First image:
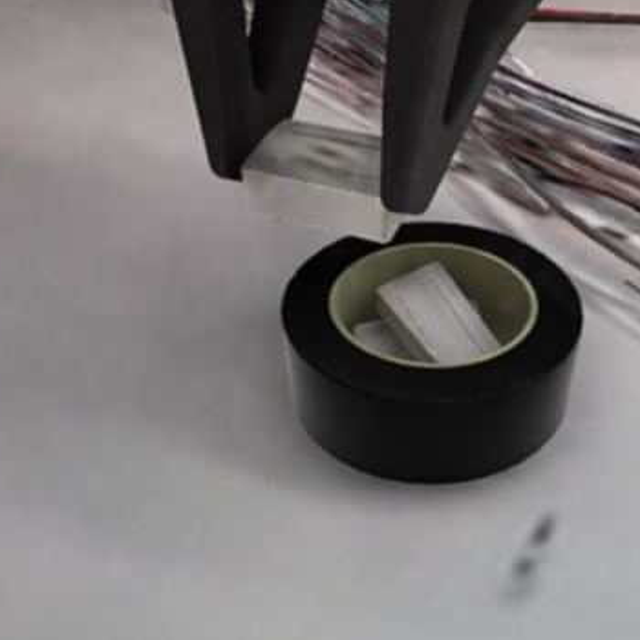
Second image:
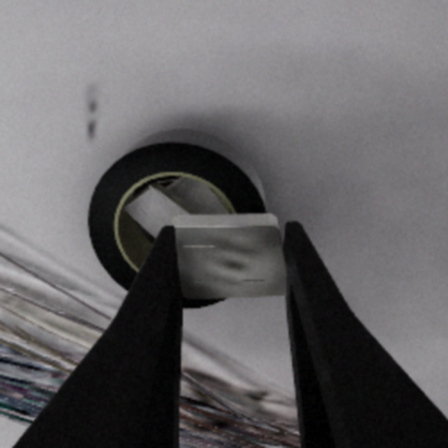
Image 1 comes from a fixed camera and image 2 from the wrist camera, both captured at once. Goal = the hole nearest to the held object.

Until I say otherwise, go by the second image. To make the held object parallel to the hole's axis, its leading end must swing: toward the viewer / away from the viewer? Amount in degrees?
toward, 1°

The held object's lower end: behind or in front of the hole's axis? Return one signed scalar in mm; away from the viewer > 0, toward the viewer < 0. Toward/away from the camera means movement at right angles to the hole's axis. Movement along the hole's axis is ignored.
-7.8

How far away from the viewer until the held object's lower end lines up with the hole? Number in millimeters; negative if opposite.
7.8

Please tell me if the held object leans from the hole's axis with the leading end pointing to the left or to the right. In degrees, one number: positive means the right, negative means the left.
-1

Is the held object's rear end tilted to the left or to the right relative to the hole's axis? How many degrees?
right, 1°

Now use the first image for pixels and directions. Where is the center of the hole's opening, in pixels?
(434, 298)

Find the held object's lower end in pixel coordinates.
(333, 199)

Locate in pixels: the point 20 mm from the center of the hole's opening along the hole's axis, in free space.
(436, 206)

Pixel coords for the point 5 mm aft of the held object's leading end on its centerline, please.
(331, 173)

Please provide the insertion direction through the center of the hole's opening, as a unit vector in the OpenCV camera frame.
[-0.07, 0.77, 0.64]

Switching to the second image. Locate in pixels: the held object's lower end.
(232, 248)

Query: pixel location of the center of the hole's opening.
(176, 233)

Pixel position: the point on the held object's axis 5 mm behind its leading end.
(232, 257)

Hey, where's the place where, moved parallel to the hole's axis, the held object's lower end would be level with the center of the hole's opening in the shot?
(232, 219)

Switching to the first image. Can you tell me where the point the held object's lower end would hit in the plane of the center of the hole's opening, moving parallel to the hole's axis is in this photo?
(340, 289)
